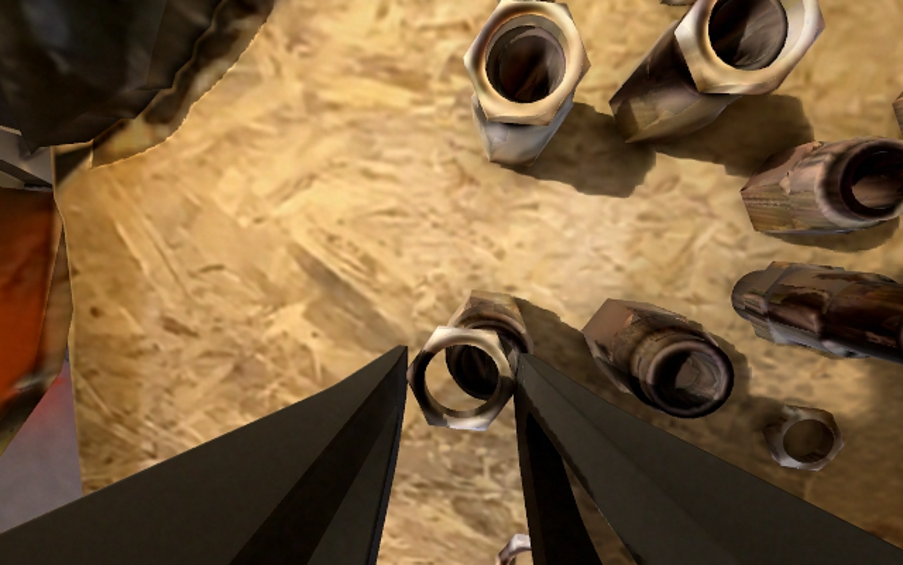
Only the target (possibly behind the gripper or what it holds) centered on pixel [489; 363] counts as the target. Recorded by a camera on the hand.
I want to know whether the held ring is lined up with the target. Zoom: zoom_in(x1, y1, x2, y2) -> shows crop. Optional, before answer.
zoom_in(340, 250, 580, 490)
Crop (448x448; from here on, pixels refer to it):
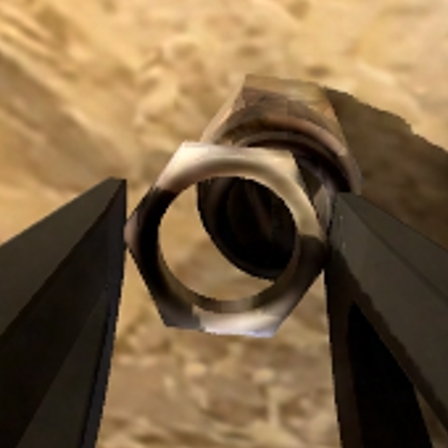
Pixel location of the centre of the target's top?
(278, 211)
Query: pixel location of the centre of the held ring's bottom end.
(227, 234)
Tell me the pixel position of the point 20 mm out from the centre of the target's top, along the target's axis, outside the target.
(281, 272)
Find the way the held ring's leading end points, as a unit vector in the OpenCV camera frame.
[0.00, -0.10, 0.99]
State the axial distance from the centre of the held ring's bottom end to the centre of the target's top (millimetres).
2.8 mm
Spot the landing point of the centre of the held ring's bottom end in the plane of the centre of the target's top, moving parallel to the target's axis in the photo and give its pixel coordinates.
(228, 227)
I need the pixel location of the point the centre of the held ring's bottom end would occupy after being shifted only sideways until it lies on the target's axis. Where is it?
(278, 218)
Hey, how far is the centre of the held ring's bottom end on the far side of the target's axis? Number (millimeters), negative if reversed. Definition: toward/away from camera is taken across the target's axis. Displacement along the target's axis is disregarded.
3.0
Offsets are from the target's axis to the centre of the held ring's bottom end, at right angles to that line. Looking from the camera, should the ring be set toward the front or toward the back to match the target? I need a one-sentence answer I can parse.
It should be set toward the front.
